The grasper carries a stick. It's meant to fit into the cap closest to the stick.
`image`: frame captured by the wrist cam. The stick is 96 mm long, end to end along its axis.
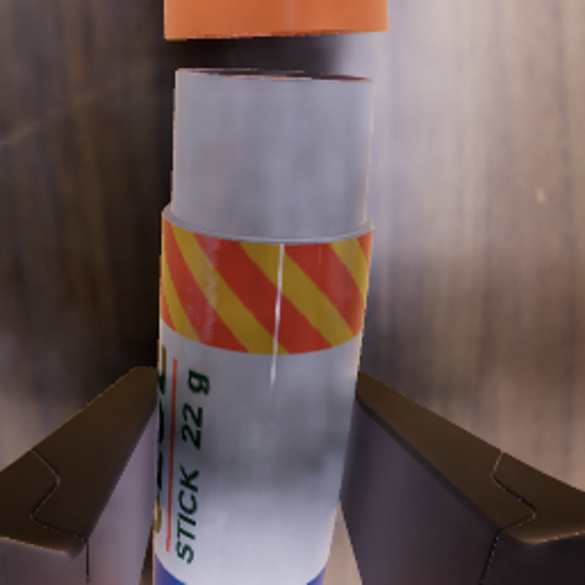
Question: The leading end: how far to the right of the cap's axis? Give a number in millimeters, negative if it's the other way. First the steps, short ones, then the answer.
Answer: Leading end at (275, 73), cap at (277, 34)
Gap along the axis ≈ 4.8 mm
Pushed straight in, it lands at (273, 34)
Its miss has a component of 3.4 px to the left
Scale that way ≈ 8.15 px/mm
Offset = 3.4 / 8.15 = 0.4 mm
Final answer: -0.4

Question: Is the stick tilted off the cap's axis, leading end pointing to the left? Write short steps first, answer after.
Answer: Leading end at (275, 73)
50 mm back along its center line: (252, 436)
If it were straight, that would be at (280, 438)
The difference has a component of 28.2 px to the left
At about 7.11 px/mm, that's 28.2 / 7.11 = 4.0 mm
Its back end leans asin(4.0 / 50) = 5° that way, so its leading end points to the right
Final answer: No

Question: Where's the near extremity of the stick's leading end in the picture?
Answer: (275, 78)

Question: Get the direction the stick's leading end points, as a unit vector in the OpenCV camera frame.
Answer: [0.03, -0.98, -0.19]

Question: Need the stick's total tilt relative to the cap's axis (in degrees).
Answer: 5
